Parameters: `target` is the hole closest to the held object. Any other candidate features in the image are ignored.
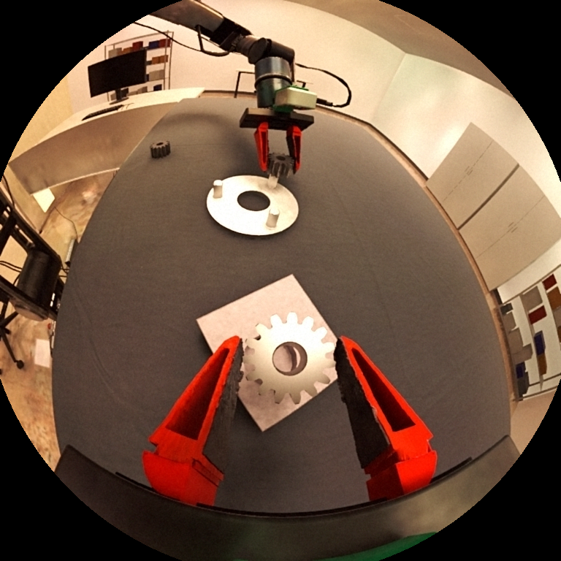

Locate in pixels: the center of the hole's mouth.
(270, 359)
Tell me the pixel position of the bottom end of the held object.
(286, 358)
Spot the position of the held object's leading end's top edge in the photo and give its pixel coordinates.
(286, 321)
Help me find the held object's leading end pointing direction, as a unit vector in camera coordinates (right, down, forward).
[-0.03, 0.37, 0.93]
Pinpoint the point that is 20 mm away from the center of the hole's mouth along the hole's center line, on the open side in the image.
(275, 356)
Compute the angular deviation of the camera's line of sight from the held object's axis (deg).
3.4°
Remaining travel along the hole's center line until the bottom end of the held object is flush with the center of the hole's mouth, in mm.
Can't tell exactly when looking along the axis: probably 41 to 59 mm. A side view would settle it.
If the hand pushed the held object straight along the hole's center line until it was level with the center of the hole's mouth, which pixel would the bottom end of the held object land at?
(269, 366)
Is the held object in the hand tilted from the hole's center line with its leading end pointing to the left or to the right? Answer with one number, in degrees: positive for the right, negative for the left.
11.4
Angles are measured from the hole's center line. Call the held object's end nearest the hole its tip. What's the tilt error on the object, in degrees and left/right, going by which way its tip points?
11.4° right
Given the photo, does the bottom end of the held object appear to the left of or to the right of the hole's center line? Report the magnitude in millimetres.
Left, 1.3 mm
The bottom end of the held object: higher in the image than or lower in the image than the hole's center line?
Lower
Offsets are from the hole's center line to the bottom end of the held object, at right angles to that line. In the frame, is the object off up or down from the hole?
down
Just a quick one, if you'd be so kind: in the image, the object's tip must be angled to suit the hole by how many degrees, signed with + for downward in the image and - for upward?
+7.1°
